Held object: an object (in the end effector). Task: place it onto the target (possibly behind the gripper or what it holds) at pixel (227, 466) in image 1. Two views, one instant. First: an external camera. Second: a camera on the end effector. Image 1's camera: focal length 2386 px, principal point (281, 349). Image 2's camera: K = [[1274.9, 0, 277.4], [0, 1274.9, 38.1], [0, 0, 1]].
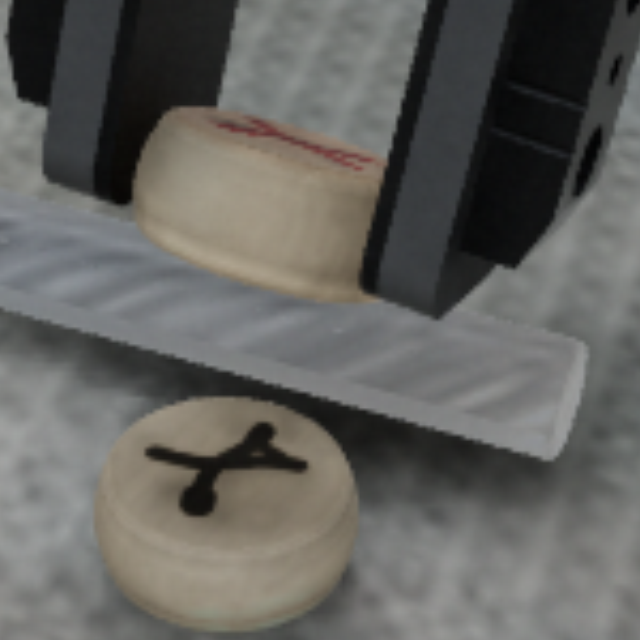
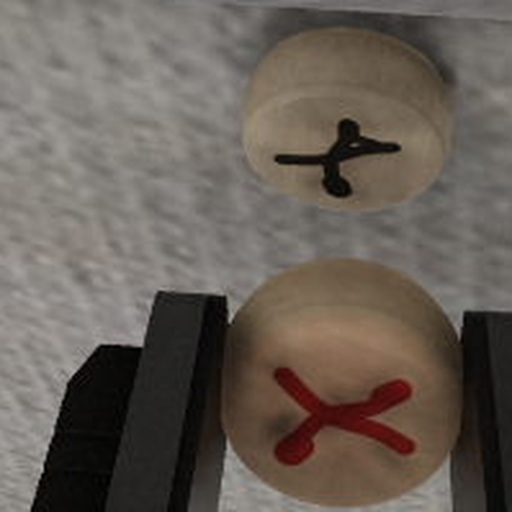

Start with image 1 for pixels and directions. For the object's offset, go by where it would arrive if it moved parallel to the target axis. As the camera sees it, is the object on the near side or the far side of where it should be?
the near side
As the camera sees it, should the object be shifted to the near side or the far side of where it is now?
the far side
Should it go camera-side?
No.
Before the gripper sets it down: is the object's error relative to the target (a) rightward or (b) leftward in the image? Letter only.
a
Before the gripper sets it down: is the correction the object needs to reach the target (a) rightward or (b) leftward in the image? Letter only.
b
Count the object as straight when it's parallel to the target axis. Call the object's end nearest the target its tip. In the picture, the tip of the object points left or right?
left
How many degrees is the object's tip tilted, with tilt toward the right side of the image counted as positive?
-14.0°
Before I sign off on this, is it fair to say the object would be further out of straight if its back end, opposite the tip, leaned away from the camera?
Yes
